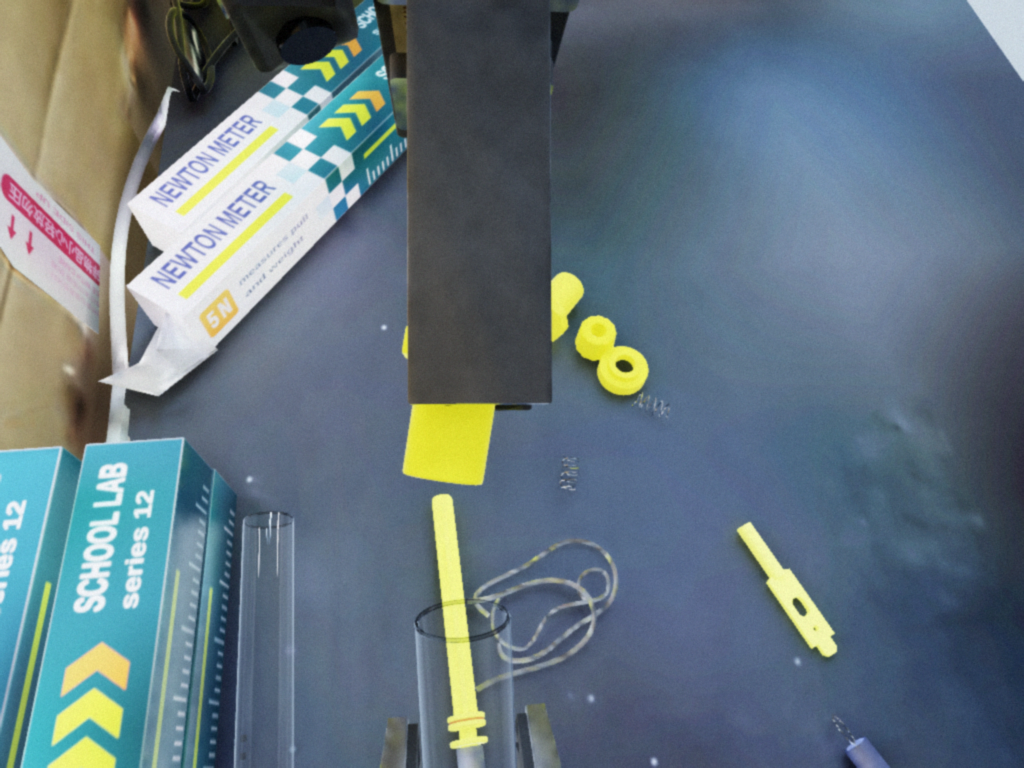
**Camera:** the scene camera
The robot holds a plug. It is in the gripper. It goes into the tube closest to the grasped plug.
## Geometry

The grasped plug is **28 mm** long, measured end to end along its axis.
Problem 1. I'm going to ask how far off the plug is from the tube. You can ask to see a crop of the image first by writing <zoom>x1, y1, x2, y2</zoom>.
<zoom>290, 340, 650, 700</zoom>
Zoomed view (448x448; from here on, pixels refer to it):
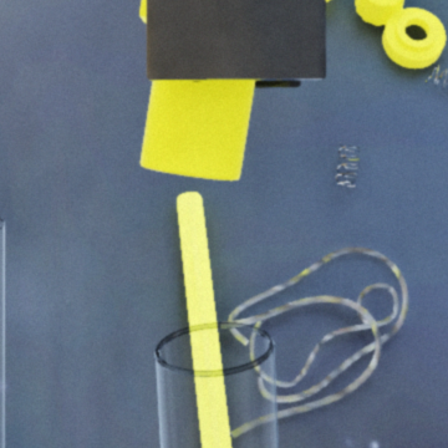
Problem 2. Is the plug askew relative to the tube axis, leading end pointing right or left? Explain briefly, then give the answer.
Leading end at (189, 173)
10 mm back along its center line: (199, 110)
If it were straight, that would be at (186, 110)
The difference has a component of 13.0 px right
At about 6.33 px/mm, that's 13.0 / 6.33 = 2.1 mm
Its back end leans asin(2.1 / 10) = 12° that way, so its leading end points left
Answer: left
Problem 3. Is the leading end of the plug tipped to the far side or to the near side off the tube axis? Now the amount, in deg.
near side, 9°
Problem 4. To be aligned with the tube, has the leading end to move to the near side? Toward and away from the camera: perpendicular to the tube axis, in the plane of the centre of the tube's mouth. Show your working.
Leading end at (189, 173), tube at (214, 345)
Gap along the axis ≈ 26.9 mm
Pushed straight in, it lands at (198, 337)
Its miss has a component of 9.8 px to the far side
Scale that way ≈ 2.57 px/mm
Offset = 9.8 / 2.57 = 3.8 mm
Answer: yes
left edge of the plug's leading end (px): (139, 165)
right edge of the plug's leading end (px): (239, 180)
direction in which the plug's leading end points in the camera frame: [-0.15, 0.99, -0.09]
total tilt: 15°
